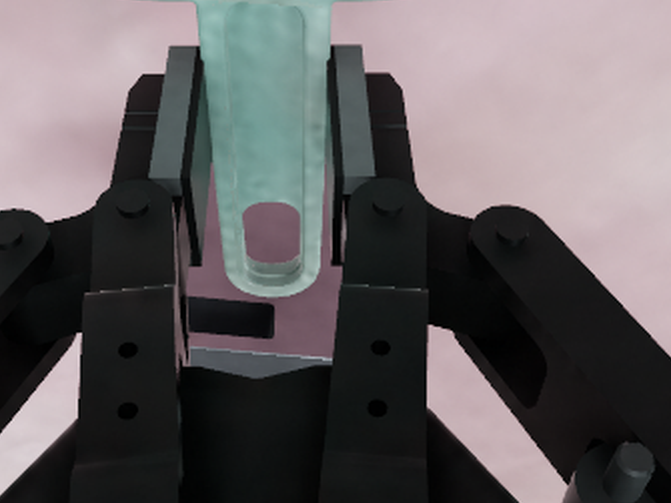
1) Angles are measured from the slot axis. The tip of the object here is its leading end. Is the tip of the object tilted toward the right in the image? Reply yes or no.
yes

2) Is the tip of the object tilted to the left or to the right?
The tip is tilted to the right.

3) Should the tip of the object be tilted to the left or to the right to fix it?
The tip should be tilted to the left.

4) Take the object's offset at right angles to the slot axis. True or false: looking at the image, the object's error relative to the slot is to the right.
True

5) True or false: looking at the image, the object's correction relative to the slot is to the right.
False

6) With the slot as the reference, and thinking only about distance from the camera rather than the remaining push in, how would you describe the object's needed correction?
Further from the camera
